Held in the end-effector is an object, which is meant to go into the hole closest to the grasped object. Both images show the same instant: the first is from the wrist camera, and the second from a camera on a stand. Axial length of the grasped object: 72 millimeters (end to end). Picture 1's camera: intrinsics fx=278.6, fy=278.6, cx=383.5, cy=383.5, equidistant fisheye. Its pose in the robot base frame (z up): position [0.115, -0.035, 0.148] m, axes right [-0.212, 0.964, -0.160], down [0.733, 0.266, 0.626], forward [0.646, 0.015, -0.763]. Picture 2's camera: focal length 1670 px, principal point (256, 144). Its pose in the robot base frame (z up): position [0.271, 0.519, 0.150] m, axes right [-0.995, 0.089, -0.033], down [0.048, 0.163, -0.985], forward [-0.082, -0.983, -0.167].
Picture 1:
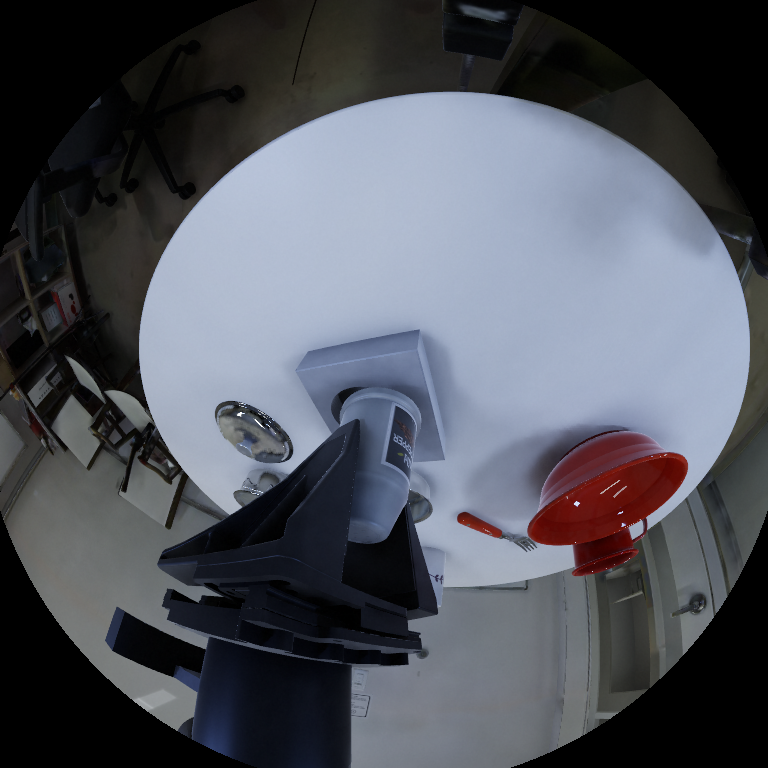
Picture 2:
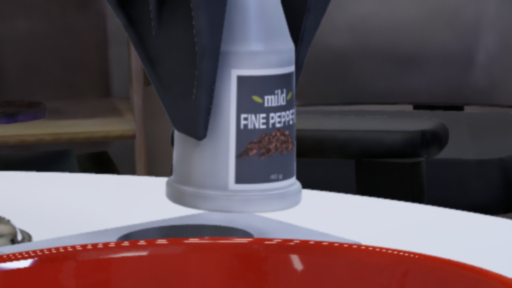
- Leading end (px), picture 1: (380, 417)
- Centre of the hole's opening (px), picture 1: (366, 414)
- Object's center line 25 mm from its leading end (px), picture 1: (373, 450)
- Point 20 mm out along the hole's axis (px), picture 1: (359, 437)
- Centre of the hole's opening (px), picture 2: (184, 239)
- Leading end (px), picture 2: (233, 199)
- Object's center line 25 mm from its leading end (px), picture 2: (235, 126)
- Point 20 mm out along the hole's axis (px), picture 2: (182, 181)
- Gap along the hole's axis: 14.7 mm
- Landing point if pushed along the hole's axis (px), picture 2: (234, 242)
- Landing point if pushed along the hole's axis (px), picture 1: (384, 400)

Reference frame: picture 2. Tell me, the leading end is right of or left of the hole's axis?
Right

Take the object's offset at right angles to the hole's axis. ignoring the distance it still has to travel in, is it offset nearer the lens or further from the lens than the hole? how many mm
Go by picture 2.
nearer the lens, 8.2 mm

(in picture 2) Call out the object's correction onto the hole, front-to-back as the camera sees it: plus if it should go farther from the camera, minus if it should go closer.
+8.2 mm

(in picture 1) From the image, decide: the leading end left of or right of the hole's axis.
Right
